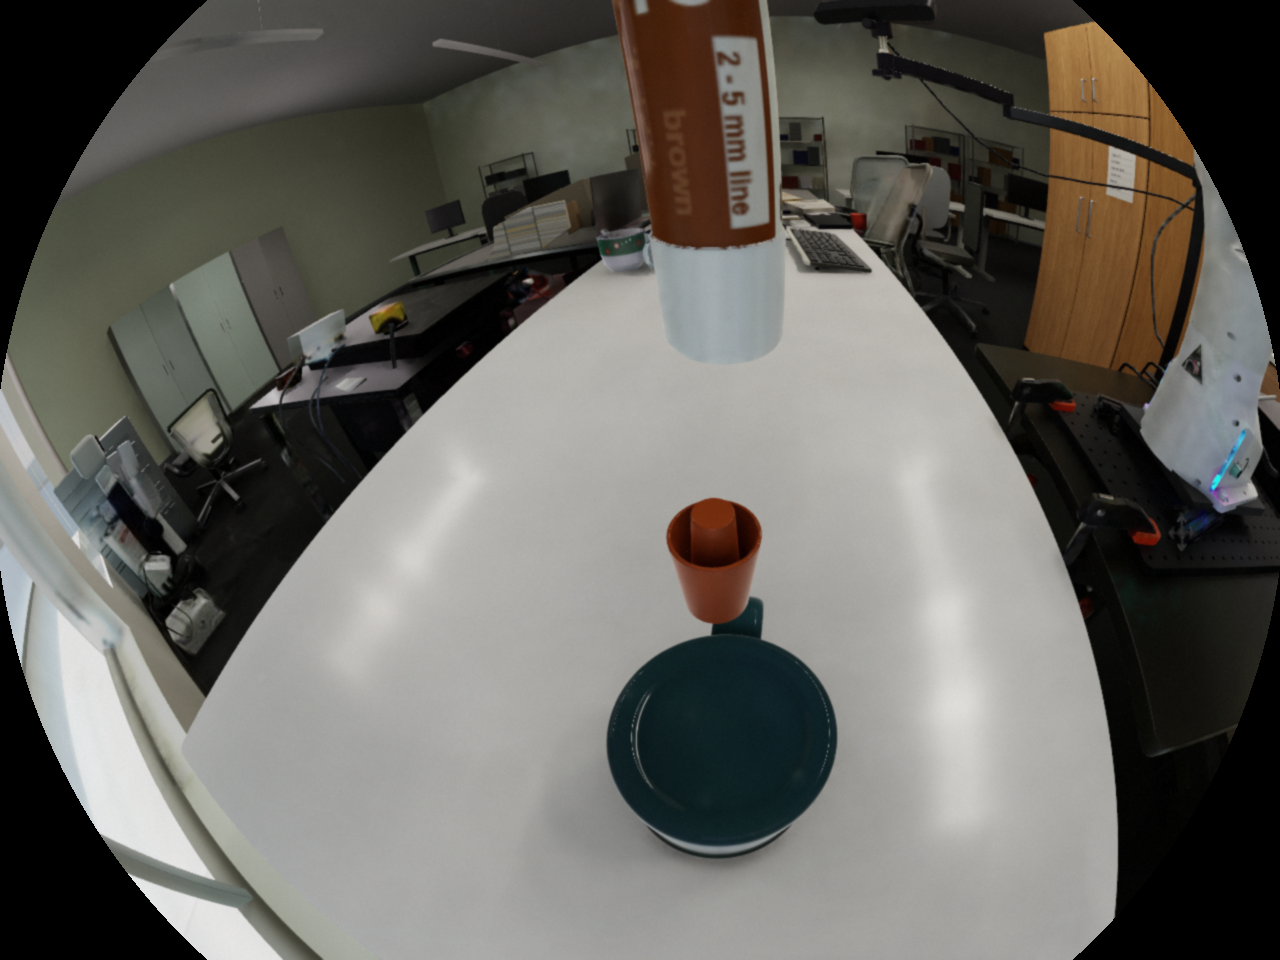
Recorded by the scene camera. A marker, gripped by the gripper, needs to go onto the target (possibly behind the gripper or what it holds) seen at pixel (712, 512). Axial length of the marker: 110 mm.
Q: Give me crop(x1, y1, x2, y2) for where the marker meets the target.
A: crop(460, 70, 1000, 610)
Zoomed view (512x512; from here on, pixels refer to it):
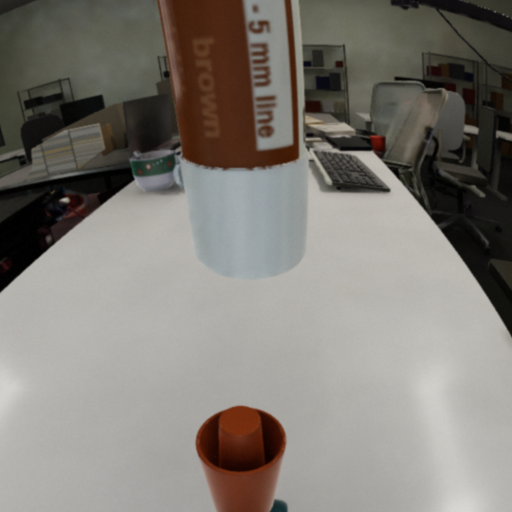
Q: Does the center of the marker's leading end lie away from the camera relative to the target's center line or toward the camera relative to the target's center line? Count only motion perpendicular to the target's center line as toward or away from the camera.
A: away
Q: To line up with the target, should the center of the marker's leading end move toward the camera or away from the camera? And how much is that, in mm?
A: toward, 3.9 mm
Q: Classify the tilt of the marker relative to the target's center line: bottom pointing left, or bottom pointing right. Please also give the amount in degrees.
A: left, 1.2 degrees
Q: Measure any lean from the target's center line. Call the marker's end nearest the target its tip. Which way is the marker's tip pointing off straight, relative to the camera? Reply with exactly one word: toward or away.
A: away
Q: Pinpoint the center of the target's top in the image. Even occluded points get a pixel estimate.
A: x=239, y=419
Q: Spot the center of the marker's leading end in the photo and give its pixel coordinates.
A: x=250, y=250
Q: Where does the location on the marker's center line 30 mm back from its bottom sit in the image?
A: x=236, y=56
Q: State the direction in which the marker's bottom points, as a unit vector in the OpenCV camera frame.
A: [0.14, 0.66, 0.74]
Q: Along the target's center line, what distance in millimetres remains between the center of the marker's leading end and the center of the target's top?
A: 33.3 mm
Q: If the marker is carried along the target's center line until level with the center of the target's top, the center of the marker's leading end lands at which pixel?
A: x=256, y=405
